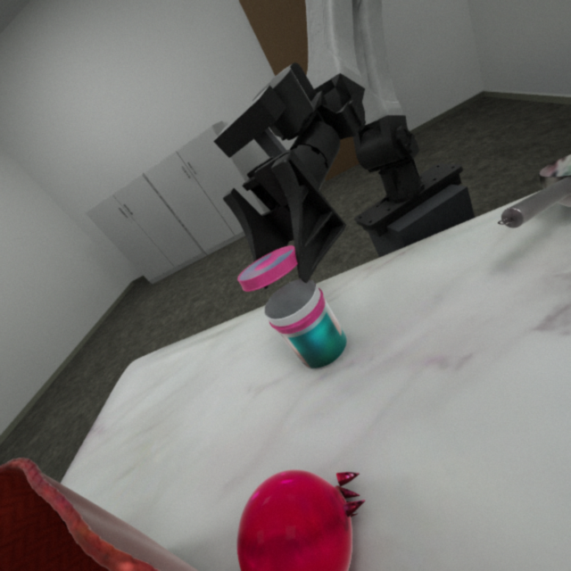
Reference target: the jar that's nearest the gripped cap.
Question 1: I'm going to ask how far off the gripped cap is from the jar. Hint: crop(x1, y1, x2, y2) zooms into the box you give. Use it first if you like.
crop(240, 230, 360, 350)
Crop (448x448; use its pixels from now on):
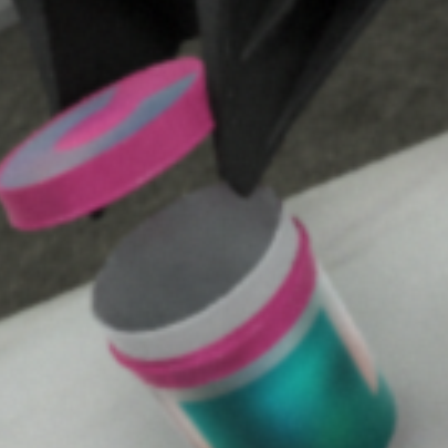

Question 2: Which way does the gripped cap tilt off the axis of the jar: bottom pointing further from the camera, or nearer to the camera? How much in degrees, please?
9 degrees nearer

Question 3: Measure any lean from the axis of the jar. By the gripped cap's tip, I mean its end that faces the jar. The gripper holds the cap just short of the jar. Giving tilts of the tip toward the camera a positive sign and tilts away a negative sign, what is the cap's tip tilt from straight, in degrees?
+9°

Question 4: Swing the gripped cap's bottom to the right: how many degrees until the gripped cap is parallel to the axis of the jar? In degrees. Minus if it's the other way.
3

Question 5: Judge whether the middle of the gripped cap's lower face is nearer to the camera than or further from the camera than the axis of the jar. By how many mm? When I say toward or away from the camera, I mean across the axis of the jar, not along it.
0.3 mm further

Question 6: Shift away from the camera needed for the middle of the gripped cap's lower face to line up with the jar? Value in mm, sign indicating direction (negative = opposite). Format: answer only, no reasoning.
-0.3

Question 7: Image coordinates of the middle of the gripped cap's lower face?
(117, 158)

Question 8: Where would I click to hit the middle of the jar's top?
(183, 254)

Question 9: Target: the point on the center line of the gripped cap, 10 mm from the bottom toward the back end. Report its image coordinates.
(100, 130)

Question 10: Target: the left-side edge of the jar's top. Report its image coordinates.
(92, 316)

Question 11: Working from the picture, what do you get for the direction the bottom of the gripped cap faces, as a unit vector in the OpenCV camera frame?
[0.48, 0.82, 0.32]
